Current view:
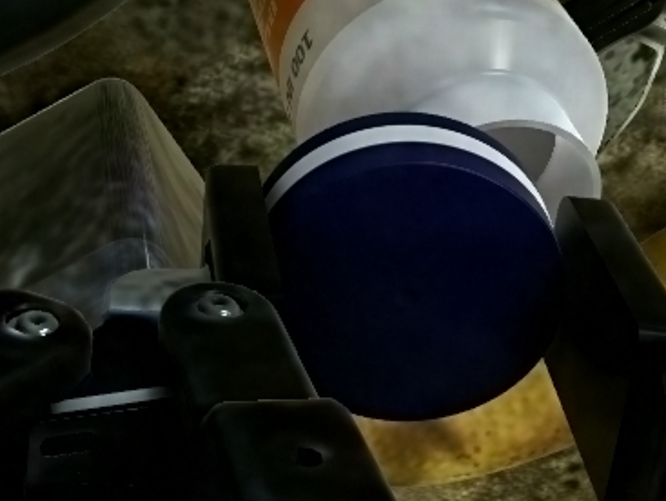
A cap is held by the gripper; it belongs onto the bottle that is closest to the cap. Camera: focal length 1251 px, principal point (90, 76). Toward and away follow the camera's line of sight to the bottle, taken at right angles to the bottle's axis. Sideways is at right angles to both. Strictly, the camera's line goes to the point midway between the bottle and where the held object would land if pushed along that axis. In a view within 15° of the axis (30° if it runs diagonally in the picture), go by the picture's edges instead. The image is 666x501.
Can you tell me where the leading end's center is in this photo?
(394, 243)

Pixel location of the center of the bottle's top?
(495, 207)

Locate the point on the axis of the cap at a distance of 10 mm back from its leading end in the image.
(404, 283)

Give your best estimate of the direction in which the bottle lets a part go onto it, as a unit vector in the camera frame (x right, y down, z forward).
[-0.05, -0.52, 0.85]

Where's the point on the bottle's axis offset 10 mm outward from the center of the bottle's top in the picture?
(518, 250)

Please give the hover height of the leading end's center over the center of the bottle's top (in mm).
15.7 mm

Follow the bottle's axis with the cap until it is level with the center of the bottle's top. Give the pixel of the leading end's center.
(367, 175)

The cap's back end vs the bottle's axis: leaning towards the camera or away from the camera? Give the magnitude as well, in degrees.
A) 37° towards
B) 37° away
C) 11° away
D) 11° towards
D

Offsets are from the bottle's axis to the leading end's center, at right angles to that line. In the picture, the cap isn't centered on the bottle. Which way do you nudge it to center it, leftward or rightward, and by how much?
Rightward, 14.9 mm

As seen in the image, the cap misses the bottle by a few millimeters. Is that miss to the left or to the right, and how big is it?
To the left, 14.9 mm

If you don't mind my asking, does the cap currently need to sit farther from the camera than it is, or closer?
farther

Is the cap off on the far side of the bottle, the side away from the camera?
No

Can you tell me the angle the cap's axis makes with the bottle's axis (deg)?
12°
